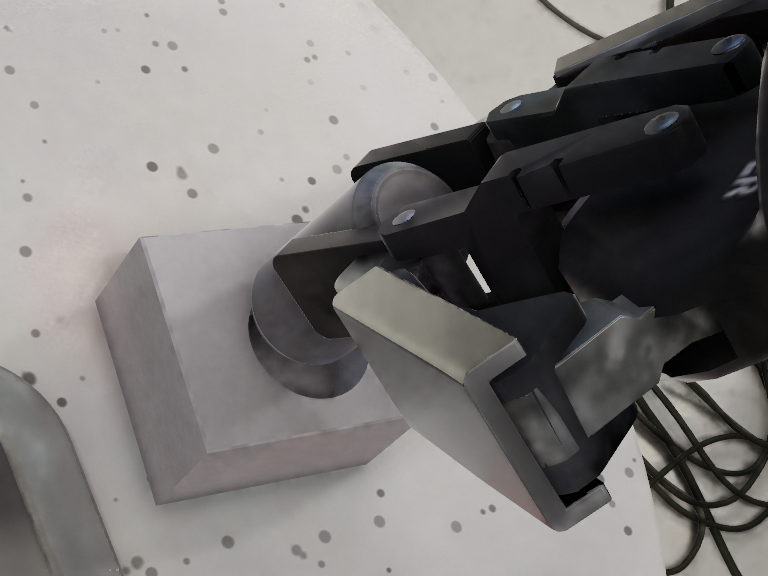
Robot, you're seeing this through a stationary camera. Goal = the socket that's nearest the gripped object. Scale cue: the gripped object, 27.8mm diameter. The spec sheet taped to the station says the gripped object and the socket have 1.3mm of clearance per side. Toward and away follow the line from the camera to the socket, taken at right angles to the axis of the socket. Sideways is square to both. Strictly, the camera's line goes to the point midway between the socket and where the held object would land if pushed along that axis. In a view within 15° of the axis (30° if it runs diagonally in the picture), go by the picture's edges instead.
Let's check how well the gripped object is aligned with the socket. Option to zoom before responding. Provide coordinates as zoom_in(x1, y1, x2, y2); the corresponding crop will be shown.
zoom_in(160, 190, 470, 500)
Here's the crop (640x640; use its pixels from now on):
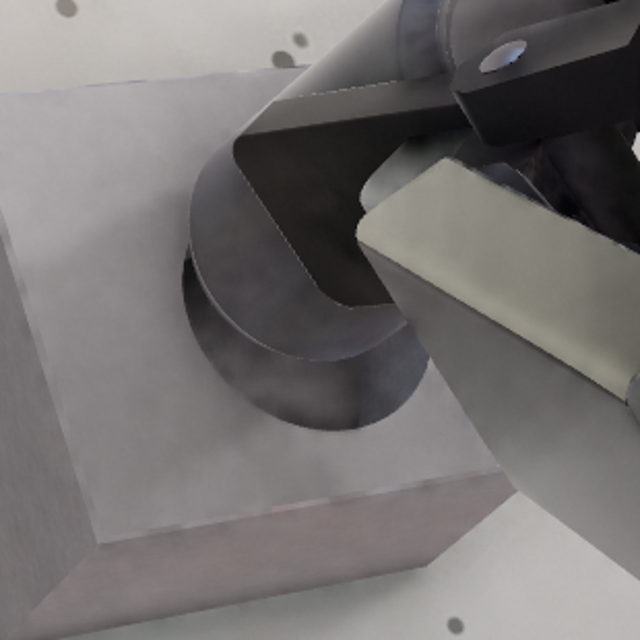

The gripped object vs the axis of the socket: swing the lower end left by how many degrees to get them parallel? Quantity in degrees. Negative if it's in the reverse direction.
-5

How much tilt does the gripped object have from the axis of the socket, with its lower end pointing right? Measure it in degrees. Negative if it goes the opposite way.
-5
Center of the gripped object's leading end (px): (286, 254)
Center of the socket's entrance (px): (309, 304)
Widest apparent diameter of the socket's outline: 274 px
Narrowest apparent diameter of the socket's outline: 220 px
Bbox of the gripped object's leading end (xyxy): [184, 151, 385, 360]
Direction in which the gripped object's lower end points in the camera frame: [-0.49, 0.37, 0.79]
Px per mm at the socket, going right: 9.0
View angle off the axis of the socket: 36°
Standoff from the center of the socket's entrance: 0.3 cm
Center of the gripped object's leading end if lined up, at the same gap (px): (319, 294)
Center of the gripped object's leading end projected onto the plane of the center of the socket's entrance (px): (276, 265)
